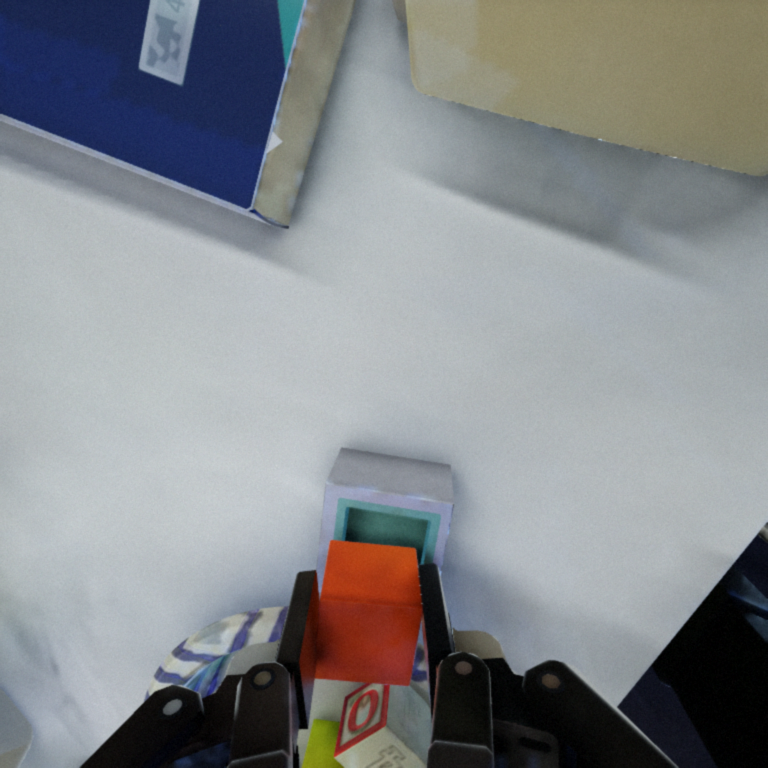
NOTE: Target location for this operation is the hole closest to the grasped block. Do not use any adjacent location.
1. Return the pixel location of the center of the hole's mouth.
x=382, y=550
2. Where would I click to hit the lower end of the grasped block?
x=368, y=578
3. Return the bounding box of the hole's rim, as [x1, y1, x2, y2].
[337, 506, 431, 592]
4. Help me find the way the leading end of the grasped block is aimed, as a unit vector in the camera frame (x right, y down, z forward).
[-0.01, -0.28, 0.96]
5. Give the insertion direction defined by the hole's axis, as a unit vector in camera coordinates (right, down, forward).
[0.09, -0.26, 0.96]
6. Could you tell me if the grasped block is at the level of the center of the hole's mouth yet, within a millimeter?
No
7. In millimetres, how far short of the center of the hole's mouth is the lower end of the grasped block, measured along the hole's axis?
7.7 mm
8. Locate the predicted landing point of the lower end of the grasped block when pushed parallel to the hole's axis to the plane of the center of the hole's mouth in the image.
x=371, y=565
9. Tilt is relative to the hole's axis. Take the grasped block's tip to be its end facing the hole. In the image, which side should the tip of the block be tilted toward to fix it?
Right
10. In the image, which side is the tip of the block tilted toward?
Left
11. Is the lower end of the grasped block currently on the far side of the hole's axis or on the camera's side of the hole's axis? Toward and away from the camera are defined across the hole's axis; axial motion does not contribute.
Far side
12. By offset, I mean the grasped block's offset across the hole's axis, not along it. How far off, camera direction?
7.1 mm too far from the camera.
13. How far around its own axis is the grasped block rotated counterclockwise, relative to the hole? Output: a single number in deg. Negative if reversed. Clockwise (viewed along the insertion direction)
1
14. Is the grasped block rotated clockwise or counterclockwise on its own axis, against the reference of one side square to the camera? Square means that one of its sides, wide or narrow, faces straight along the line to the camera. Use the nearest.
Clockwise
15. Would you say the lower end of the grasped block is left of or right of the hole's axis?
Left
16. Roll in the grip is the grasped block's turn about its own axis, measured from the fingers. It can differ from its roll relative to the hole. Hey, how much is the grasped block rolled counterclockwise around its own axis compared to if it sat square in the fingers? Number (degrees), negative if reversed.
-10
